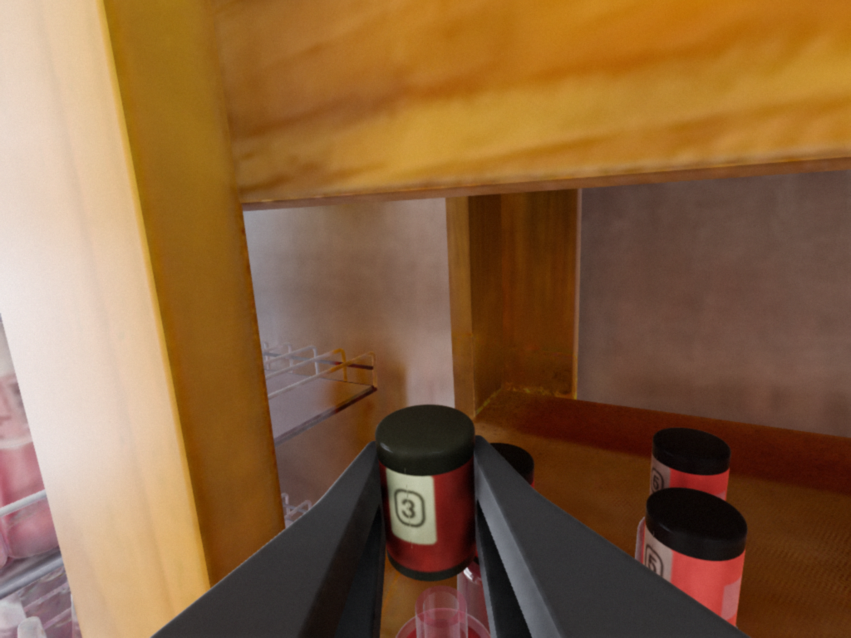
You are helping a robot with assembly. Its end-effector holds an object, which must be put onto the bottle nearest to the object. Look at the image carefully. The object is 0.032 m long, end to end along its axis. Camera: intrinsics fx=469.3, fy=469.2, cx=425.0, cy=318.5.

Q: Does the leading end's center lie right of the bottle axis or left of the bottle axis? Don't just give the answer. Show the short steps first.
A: Leading end at (431, 544), bottle at (440, 605)
Gap along the axis ≈ 18.9 mm
Pushed straight on, it lands at (435, 610)
Its miss has a component of 6.1 px left
Scale that way ≈ 4.01 px/mm
Offset = 6.1 / 4.01 = 1.5 mm
Answer: left

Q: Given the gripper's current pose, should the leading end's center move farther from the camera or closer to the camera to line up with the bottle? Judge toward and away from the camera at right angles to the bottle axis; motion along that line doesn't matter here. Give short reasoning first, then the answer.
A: Leading end at (431, 544), bottle at (440, 605)
Gap along the axis ≈ 18.9 mm
Pushed straight on, it lands at (435, 610)
Its miss has a component of 5.1 px closer to the camera
Scale that way ≈ 3.3 px/mm
Offset = 5.1 / 3.3 = 1.5 mm
Answer: farther

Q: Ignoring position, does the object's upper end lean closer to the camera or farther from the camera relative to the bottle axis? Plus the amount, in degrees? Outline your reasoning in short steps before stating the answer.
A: If it were straight, the object would be seen about 52° from end-on
It's seen about 48° from end-on
Its upper end leans 52 - 48 = 4° closer to the camera, so its leading end points farther from the camera
Answer: closer, 4°

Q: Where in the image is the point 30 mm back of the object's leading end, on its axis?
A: (424, 432)

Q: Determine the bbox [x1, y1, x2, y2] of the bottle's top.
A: [415, 585, 467, 627]

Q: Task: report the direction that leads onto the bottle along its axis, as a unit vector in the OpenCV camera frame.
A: [0.05, 0.97, 0.22]

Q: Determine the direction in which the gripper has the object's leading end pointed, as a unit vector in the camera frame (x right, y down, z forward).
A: [0.05, 0.96, 0.27]

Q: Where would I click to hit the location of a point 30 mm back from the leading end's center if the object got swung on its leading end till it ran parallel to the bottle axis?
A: (425, 428)
